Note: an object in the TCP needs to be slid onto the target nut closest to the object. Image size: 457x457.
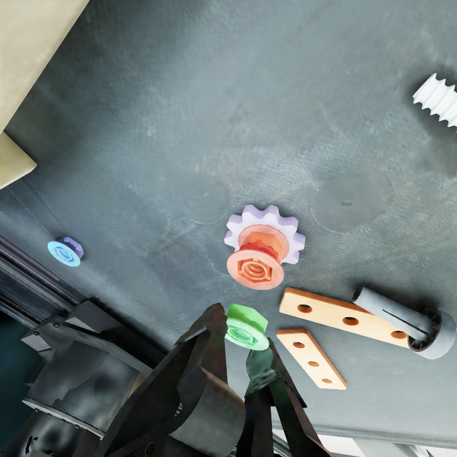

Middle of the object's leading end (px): (247, 315)
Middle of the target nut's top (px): (254, 271)
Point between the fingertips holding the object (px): (236, 322)
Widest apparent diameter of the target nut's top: 59 px
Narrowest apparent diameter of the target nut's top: 37 px
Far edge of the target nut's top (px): (249, 288)
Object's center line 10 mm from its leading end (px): (241, 331)
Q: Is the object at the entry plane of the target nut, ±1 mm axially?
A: No
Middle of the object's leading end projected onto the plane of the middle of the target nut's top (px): (253, 293)
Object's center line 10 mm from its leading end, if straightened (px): (242, 331)
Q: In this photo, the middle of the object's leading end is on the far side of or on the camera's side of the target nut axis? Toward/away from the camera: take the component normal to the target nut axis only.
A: Far side
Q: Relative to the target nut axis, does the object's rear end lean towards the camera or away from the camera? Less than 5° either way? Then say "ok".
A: Away
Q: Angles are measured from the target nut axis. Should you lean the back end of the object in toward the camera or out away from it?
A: toward
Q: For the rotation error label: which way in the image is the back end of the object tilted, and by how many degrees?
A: Left, 5.6°
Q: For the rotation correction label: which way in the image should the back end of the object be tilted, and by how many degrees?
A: Right, 5.6°
